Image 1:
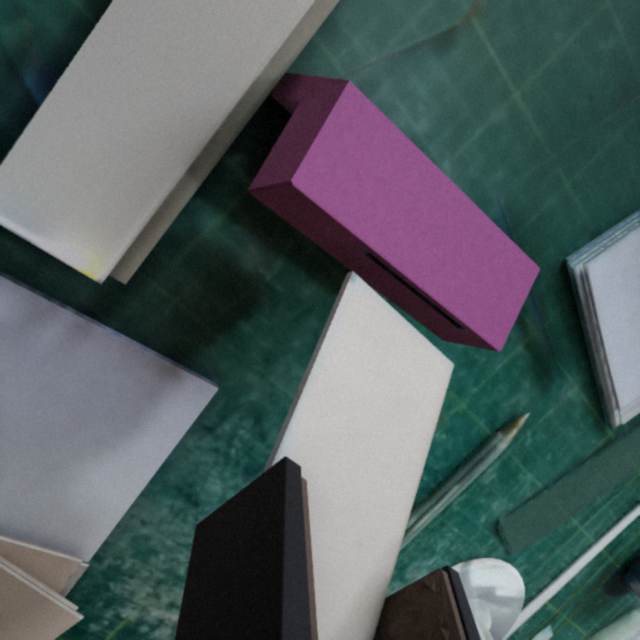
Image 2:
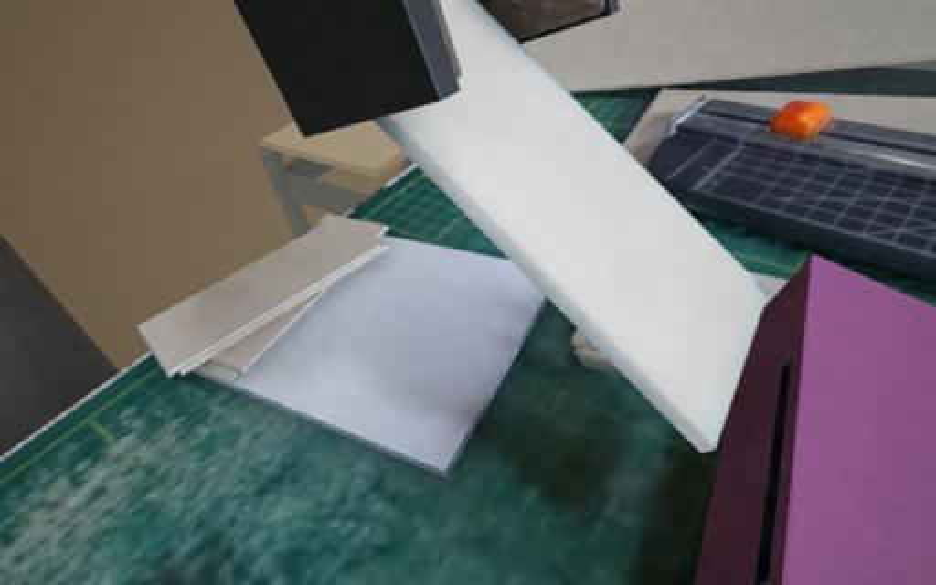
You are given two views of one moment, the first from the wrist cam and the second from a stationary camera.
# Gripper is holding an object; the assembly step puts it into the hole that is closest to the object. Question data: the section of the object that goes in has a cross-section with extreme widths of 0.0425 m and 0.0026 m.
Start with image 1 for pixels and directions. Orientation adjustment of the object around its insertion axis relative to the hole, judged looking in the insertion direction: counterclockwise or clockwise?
clockwise

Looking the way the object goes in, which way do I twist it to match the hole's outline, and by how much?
Clockwise, 3°

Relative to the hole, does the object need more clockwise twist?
Yes.

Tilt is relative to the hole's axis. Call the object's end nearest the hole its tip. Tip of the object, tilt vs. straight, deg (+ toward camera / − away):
-20°

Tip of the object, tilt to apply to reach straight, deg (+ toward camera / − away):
20°

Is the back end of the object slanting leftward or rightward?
It slants rightward.

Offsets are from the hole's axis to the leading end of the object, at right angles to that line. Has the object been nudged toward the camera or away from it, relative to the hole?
Toward it
